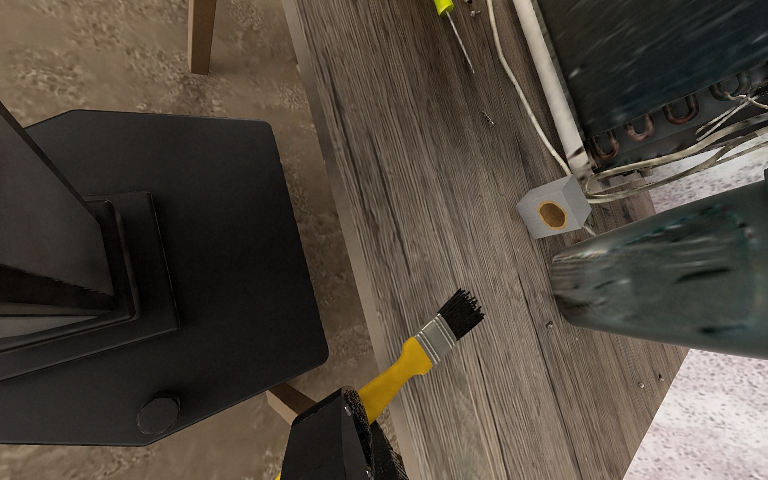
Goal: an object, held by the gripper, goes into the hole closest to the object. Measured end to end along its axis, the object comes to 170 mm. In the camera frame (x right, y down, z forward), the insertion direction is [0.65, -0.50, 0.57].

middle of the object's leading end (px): (472, 302)
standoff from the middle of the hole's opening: 176.0 mm
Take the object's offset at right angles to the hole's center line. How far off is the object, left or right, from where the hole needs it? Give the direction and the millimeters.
11.0 mm left
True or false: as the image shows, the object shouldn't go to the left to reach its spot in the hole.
True
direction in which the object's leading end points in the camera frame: [0.74, -0.51, 0.44]
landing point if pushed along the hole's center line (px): (548, 203)
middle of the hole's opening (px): (552, 215)
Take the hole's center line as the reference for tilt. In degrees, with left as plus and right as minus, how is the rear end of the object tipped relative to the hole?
+6.9°
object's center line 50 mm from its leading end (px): (428, 344)
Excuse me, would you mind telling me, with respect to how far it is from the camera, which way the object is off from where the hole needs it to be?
Too near the camera
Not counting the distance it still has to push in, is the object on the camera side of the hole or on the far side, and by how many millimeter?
On the camera side, 9.6 mm.
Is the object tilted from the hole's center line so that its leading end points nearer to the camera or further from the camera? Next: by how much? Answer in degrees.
nearer, 6.6°
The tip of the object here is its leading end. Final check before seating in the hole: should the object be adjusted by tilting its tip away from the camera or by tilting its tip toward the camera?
It should be adjusted by tilting its tip 6.6° away from the camera.
